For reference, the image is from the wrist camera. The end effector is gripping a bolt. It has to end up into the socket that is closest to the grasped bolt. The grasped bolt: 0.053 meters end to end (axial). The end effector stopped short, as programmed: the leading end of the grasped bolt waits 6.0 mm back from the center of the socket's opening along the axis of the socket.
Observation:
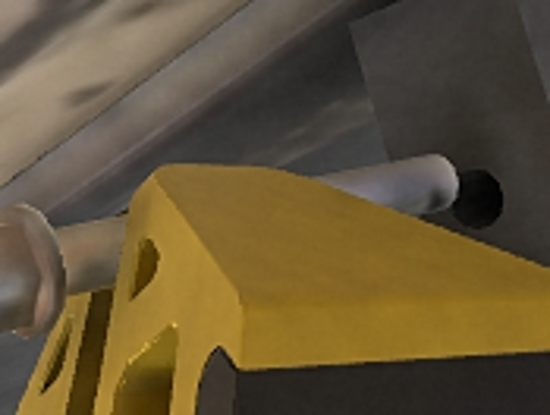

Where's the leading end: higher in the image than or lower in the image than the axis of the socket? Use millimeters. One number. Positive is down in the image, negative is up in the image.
-3
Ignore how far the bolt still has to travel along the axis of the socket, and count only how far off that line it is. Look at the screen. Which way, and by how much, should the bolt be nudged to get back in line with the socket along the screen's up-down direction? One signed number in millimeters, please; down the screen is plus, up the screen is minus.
+3 mm
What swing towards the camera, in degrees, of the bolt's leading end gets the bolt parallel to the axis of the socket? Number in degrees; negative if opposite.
-14
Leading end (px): (436, 181)
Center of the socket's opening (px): (475, 198)
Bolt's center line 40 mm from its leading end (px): (102, 254)
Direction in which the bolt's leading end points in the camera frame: [0.74, -0.08, 0.67]
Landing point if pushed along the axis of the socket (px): (466, 175)
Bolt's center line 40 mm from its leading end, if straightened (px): (175, 235)
